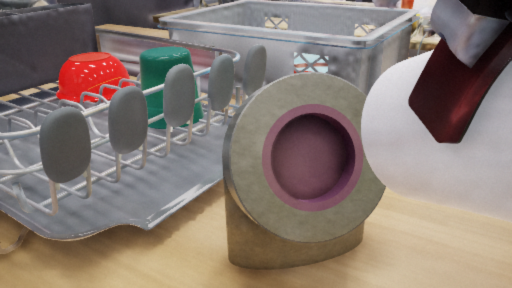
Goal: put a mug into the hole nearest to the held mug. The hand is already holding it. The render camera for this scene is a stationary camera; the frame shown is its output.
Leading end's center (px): (422, 129)
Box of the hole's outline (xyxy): [270, 112, 355, 202]
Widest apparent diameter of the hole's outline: 90 px
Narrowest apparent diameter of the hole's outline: 84 px
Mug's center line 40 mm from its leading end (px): (496, 123)
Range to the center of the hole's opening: 32.2 cm
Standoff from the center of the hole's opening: 127.3 mm
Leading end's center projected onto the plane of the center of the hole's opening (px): (318, 134)
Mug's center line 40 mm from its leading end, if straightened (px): (489, 126)
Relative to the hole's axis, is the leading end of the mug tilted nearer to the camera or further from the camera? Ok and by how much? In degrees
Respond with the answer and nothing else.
Nearer, 5 degrees
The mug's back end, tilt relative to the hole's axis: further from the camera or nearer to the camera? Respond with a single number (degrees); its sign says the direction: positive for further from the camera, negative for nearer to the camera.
5
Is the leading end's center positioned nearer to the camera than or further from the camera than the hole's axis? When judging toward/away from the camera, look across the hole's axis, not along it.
Further
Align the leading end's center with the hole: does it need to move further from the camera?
No
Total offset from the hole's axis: 17.5 mm
